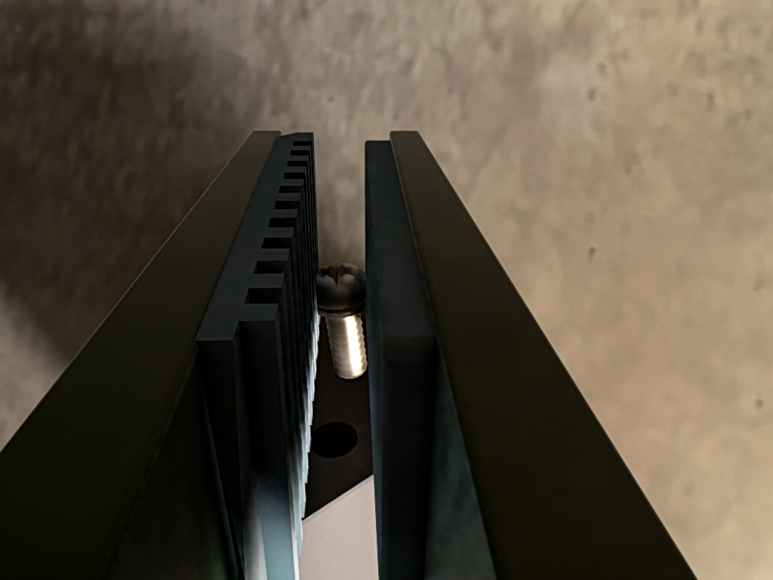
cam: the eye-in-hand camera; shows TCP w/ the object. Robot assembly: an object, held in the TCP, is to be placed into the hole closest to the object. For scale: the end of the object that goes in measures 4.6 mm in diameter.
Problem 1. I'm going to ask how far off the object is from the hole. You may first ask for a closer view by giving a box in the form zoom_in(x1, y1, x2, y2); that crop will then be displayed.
zoom_in(220, 140, 560, 480)
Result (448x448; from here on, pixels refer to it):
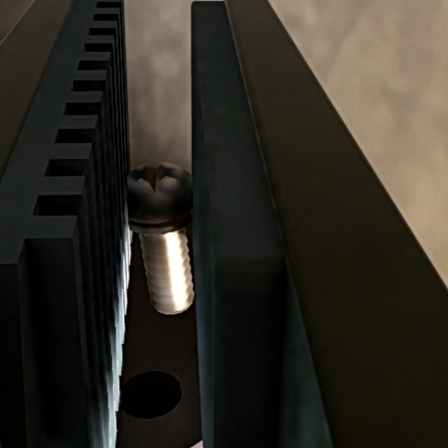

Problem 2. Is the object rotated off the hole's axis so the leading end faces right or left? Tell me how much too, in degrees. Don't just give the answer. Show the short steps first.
Leading end at [172, 300]
10 mm back along its center line: [161, 226]
If it were straight, that would be at [162, 222]
The difference has a component of 1.2 px left
At about 10.16 px/mm, that's 1.2 / 10.16 = 0.1 mm
Its rear end leans asin(0.1 / 10) = 1° that way, so its leading end points right
=> Right, 1 degree

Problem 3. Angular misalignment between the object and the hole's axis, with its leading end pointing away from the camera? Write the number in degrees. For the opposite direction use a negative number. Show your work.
If it were straight, the object would be seen about 51° from end-on
It's seen about 47° from end-on
Its rear end leans 51 - 47 = 4° towards the camera, so its leading end points away from the camera
=> 4

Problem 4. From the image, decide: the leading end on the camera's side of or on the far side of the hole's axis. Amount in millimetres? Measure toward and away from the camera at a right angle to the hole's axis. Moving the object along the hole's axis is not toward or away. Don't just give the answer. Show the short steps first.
Leading end at [172, 300], hole at [150, 394]
Gap along the axis ≈ 12.8 mm
Pushed straight in, it lands at [184, 386]
Its miss has a component of 1.6 px away from the camera
Scale that way ≈ 6.41 px/mm
Offset = 1.6 / 6.41 = 0.2 mm
=> Far side, 0.2 mm
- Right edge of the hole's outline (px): [182, 388]
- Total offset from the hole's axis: 4.0 mm
